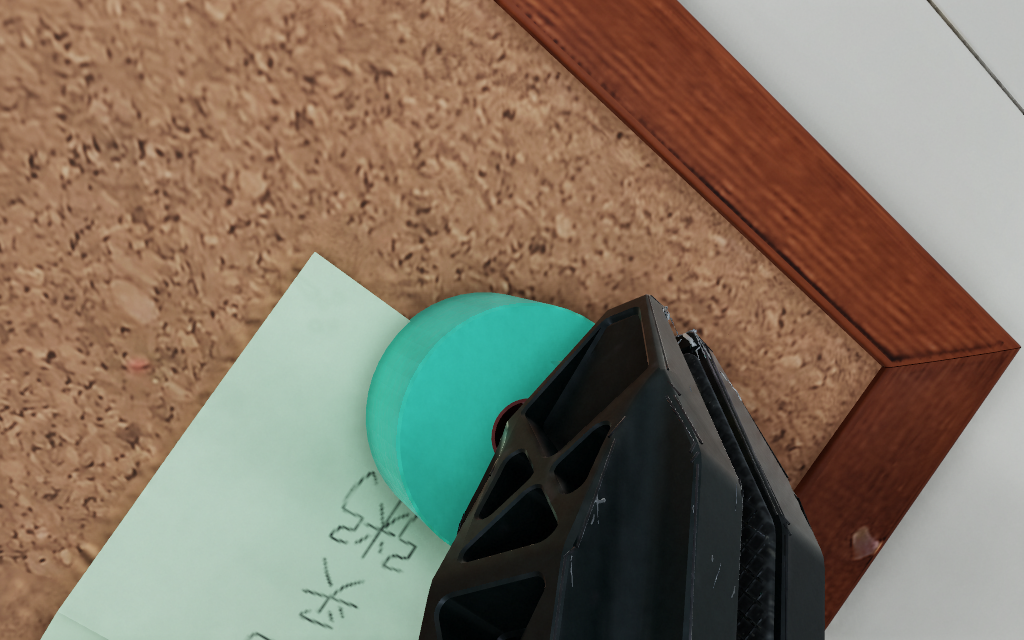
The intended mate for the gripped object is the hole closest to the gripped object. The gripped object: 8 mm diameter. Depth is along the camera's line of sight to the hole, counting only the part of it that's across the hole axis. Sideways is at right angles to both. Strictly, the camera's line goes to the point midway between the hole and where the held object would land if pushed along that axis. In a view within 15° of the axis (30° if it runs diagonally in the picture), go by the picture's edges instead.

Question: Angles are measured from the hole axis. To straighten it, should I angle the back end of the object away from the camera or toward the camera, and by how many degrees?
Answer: Toward the camera, 10 degrees

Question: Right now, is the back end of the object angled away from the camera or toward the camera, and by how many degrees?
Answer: Away from the camera, 10 degrees

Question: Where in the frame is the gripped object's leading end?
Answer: (550, 361)

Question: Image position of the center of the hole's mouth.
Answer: (526, 435)

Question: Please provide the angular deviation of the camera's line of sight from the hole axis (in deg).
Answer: 23

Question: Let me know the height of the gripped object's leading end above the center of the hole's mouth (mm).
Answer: 3.4

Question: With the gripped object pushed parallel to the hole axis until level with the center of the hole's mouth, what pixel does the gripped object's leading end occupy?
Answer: (541, 358)
